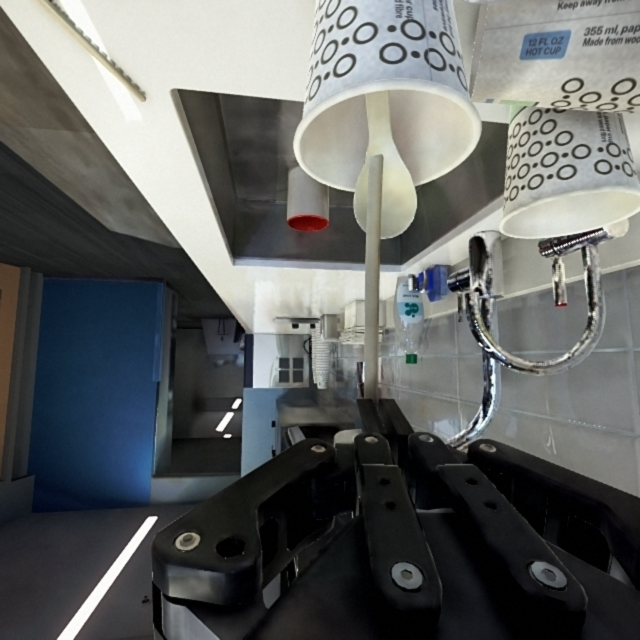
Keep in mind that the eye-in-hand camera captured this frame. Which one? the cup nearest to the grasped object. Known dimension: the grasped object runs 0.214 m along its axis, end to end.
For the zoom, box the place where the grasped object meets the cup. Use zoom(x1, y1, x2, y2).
zoom(170, 0, 560, 390)
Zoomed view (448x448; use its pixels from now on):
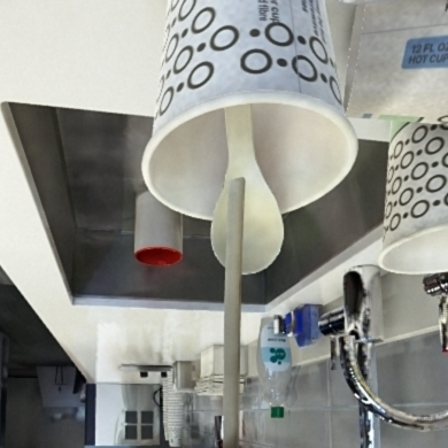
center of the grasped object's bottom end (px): (237, 180)
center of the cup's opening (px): (244, 174)
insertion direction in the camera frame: [0.00, -0.99, 0.11]
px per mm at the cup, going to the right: 2.4
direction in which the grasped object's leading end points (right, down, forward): [0.02, -1.00, 0.10]
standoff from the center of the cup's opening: 2.3 mm
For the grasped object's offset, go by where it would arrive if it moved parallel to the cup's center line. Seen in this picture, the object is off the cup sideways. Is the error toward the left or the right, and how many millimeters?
Toward the left, 3.4 mm
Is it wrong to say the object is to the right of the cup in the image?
Yes
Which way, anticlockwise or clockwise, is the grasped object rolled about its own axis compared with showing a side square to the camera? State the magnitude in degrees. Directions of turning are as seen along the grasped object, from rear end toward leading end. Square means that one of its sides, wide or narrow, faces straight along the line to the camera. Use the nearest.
Unclear from this view: somewhere between 12° anticlockwise and 42° anticlockwise. A closer look or another angle would help.
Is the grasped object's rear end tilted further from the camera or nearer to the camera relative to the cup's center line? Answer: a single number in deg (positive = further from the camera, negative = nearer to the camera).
1
